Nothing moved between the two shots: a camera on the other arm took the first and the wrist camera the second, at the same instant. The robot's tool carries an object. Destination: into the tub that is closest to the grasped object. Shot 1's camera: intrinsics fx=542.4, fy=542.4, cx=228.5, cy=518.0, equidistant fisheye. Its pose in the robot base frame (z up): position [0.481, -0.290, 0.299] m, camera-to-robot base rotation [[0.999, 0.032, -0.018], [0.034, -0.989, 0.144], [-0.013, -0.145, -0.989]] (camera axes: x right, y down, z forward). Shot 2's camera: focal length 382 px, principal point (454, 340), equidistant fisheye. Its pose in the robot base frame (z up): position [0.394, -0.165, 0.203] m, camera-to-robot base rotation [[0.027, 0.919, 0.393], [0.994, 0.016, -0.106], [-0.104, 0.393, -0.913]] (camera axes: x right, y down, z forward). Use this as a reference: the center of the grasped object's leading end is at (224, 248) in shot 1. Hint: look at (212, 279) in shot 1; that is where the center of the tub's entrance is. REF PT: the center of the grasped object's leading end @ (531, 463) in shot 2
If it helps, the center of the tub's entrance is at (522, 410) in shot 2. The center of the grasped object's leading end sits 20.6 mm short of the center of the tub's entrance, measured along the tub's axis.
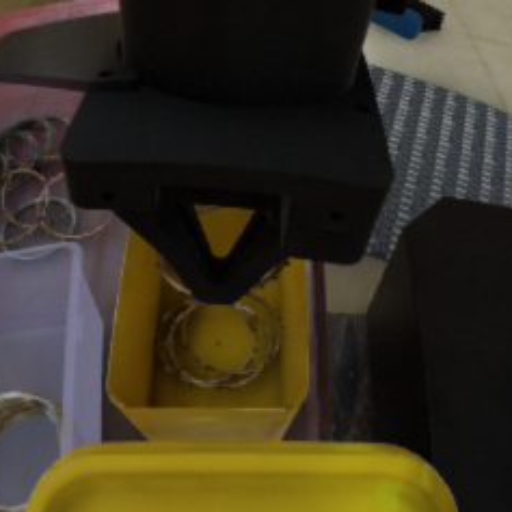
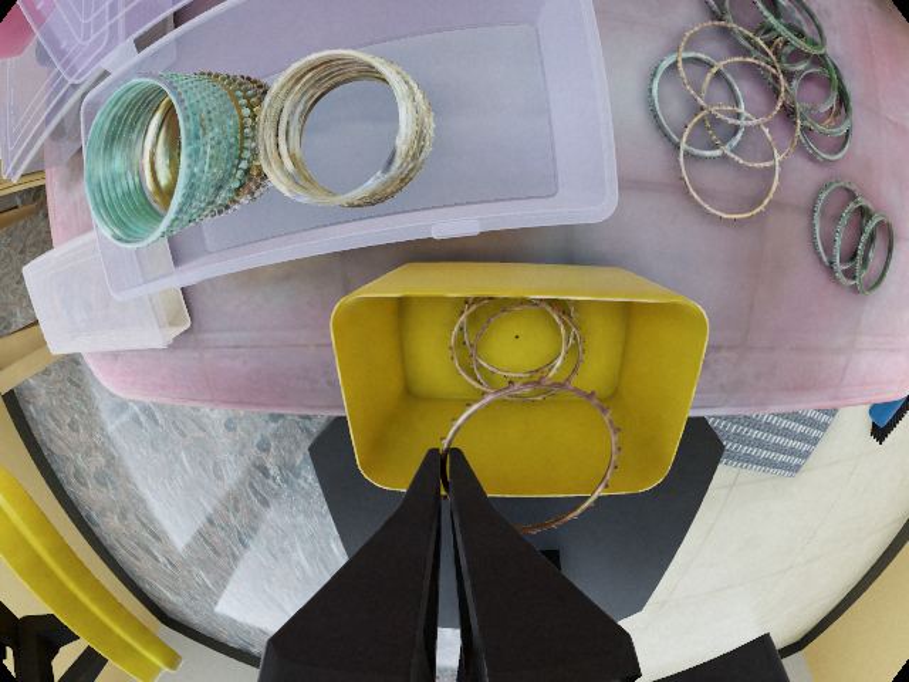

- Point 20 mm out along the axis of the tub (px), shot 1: (210, 253)
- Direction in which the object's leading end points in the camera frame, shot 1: [0.14, 0.27, 0.95]
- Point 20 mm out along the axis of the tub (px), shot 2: (525, 447)
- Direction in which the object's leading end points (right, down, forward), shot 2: [-0.01, -0.27, 0.96]
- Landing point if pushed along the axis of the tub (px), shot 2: (527, 424)
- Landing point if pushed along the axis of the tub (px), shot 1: (225, 275)
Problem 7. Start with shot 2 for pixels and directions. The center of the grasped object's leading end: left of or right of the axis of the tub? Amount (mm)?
Right, 1.4 mm
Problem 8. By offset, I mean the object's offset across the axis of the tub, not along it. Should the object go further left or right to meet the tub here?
left
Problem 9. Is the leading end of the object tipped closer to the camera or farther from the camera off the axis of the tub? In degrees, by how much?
Farther, 7°
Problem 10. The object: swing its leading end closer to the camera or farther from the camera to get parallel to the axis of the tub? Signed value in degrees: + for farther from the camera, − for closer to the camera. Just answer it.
-7
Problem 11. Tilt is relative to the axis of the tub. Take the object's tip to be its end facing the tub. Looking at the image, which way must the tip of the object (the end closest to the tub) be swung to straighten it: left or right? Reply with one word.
right
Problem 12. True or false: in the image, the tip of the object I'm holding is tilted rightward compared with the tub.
False
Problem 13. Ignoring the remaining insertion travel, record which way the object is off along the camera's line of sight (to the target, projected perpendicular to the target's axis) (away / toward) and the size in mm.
Away, 5.9 mm
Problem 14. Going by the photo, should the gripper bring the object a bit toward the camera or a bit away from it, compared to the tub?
A bit toward the camera, 5.9 mm.
